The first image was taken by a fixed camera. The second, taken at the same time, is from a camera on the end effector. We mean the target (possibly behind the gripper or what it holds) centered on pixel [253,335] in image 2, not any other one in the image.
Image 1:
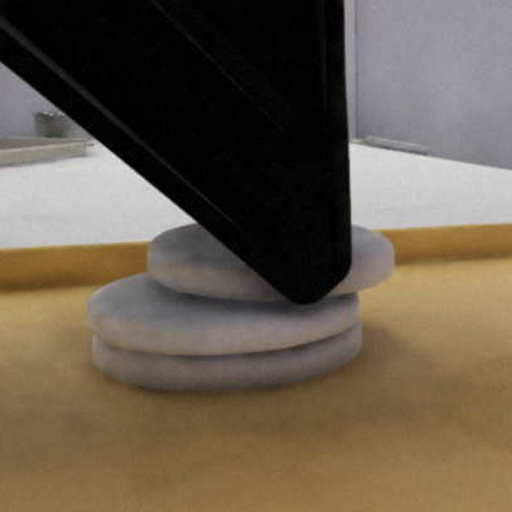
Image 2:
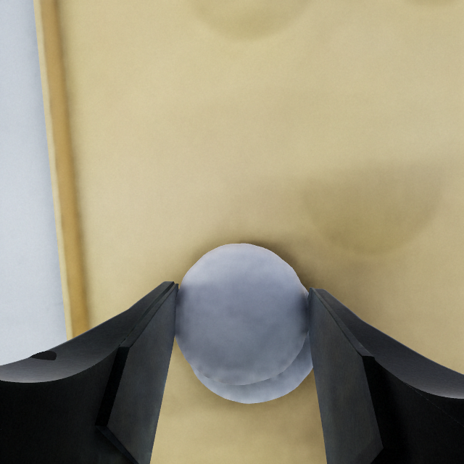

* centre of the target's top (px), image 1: (231, 283)
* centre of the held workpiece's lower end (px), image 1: (274, 269)
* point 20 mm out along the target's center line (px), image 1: (228, 192)
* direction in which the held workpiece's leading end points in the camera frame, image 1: [-0.05, 0.98, 0.19]
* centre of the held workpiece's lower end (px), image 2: (240, 312)
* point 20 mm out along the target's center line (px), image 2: (255, 354)
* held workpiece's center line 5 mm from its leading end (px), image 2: (240, 315)
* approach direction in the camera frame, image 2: [0.01, -0.05, 1.00]
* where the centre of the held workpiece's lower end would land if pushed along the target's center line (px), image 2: (240, 311)
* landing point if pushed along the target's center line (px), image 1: (274, 275)

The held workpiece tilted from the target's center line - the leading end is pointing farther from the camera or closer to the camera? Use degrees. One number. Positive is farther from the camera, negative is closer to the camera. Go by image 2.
1

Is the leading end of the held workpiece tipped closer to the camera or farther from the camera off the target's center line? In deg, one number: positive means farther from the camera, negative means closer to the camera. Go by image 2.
1

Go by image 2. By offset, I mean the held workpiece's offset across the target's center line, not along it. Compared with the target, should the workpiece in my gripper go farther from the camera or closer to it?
It should go farther from the camera.

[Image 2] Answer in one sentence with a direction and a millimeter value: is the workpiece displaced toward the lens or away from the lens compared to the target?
It is displaced 10.5 mm toward the lens.

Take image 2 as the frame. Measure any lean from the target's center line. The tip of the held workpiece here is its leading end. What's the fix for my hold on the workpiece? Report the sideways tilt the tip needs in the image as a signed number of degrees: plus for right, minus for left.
2°

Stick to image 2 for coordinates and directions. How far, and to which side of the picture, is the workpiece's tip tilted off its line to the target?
2° to the left
